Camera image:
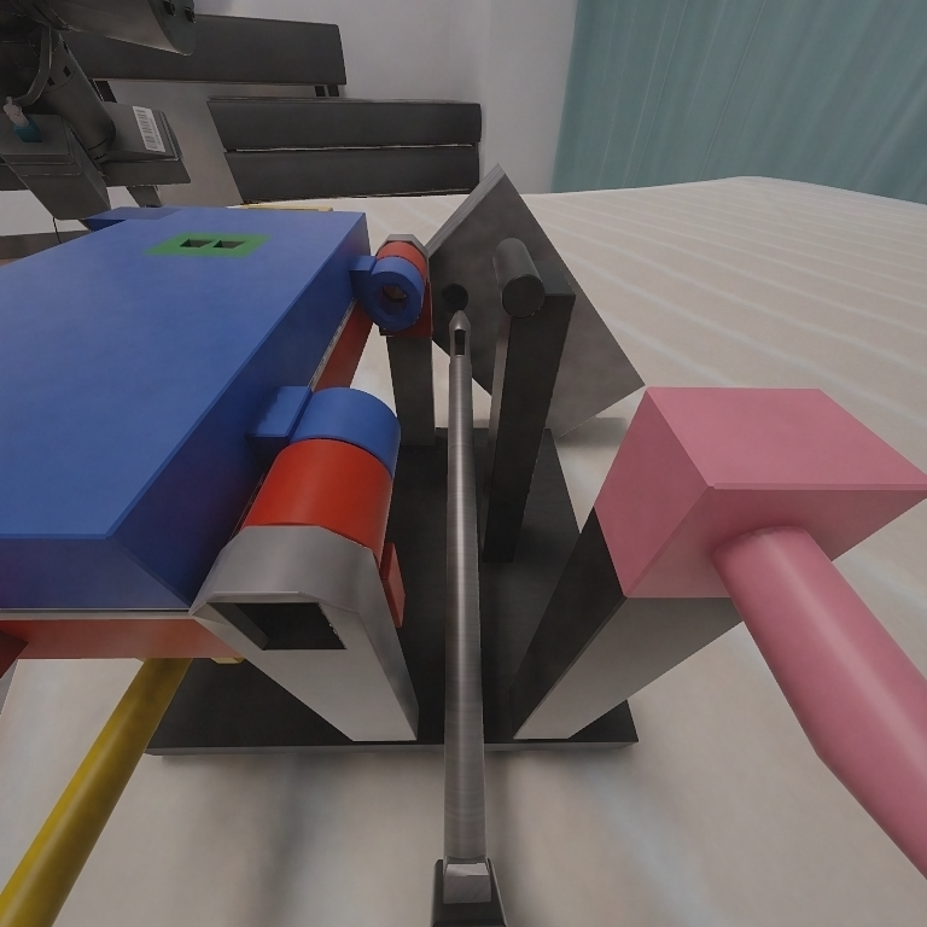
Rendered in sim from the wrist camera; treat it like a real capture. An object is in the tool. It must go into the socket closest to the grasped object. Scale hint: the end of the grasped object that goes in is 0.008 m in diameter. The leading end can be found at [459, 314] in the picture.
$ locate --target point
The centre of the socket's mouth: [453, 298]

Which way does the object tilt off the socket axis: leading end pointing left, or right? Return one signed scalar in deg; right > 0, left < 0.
0
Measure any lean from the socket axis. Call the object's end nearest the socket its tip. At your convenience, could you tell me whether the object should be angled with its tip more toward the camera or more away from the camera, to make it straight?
Away
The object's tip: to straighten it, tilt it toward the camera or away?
Away, by 15°.
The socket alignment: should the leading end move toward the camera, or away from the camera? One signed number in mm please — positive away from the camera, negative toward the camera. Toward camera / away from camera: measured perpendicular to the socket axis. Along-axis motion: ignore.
1
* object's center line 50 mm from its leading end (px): [460, 417]
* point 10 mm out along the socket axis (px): [453, 308]
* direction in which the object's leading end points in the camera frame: [-0.01, -0.87, 0.49]
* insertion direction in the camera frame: [-0.01, -0.71, 0.70]
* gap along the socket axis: 16 mm
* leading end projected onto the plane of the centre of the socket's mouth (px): [459, 297]
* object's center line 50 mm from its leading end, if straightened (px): [460, 386]
